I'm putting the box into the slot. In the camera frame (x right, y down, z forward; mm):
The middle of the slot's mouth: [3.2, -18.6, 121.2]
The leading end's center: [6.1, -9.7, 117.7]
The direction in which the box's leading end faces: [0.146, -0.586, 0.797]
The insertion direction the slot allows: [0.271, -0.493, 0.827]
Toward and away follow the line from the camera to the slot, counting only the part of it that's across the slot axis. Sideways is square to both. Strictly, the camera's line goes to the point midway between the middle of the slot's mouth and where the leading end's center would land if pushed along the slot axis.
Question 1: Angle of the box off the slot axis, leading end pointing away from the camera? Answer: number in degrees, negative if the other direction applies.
-2
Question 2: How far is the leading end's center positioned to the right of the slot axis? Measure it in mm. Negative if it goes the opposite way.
7.0
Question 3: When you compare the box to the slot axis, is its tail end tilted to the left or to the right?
Right
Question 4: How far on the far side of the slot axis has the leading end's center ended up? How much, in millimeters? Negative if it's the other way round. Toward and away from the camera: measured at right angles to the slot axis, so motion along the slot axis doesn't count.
3.1
